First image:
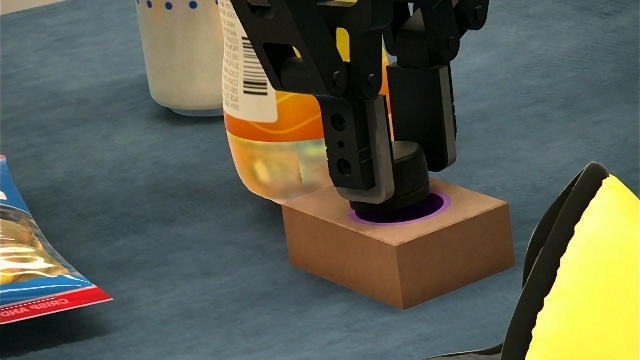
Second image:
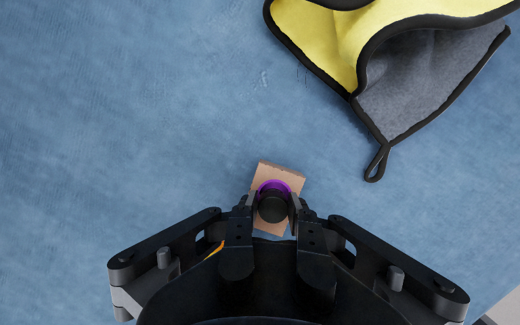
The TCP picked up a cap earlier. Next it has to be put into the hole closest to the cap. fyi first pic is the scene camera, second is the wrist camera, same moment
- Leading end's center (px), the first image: (390, 198)
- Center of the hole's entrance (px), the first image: (399, 206)
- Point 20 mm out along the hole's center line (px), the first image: (392, 153)
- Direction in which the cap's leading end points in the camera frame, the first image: [0.20, 0.94, 0.27]
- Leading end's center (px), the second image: (272, 201)
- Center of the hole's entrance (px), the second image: (274, 196)
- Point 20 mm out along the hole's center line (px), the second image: (274, 205)
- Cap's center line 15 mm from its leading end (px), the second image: (273, 209)
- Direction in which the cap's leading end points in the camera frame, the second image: [0.06, -0.26, 0.97]
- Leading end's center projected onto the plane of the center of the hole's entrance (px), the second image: (272, 200)
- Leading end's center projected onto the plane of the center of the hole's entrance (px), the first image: (391, 204)
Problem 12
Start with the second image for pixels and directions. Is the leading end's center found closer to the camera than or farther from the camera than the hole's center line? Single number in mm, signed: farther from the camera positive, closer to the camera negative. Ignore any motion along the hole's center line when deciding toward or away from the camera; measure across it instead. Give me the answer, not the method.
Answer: 4.3
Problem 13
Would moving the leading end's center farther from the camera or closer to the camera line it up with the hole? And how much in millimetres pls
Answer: Closer, 4.3 mm
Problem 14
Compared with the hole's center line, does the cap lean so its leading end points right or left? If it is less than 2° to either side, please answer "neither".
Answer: neither
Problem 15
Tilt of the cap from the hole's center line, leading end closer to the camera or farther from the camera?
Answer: Closer
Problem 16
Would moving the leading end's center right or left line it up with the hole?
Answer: Right
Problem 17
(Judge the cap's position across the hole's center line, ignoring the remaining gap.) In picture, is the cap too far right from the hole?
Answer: No
